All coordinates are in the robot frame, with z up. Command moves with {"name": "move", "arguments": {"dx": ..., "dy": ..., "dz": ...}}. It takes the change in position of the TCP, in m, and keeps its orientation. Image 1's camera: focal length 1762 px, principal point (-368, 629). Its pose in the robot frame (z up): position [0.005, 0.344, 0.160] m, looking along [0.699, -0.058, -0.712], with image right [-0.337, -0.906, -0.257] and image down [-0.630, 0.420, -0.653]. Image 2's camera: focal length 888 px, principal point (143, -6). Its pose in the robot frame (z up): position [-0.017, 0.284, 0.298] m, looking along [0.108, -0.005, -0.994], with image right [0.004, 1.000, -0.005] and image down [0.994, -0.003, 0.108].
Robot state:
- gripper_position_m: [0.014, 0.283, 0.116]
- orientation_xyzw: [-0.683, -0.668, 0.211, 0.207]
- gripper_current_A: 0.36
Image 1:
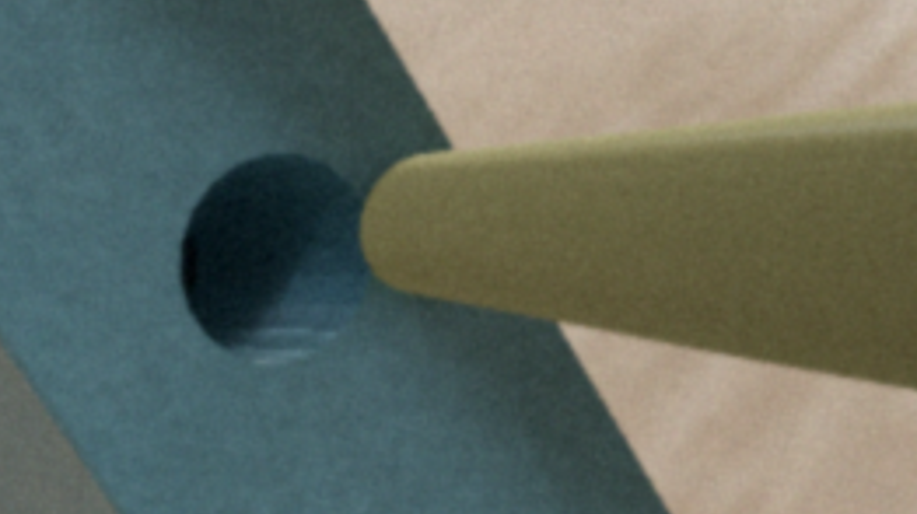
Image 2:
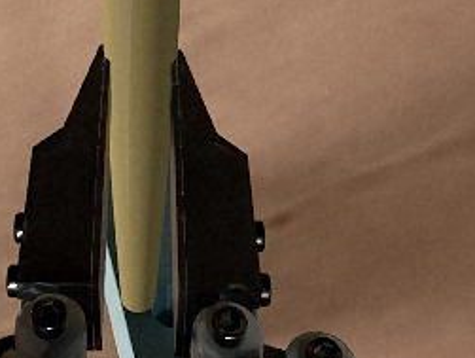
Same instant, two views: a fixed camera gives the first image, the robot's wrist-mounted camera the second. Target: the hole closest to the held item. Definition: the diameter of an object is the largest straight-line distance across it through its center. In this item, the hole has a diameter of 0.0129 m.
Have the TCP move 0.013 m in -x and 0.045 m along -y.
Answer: {"name": "move", "arguments": {"dx": -0.013, "dy": -0.045, "dz": 0.000}}
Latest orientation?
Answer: [-0.683, -0.668, 0.211, 0.207]
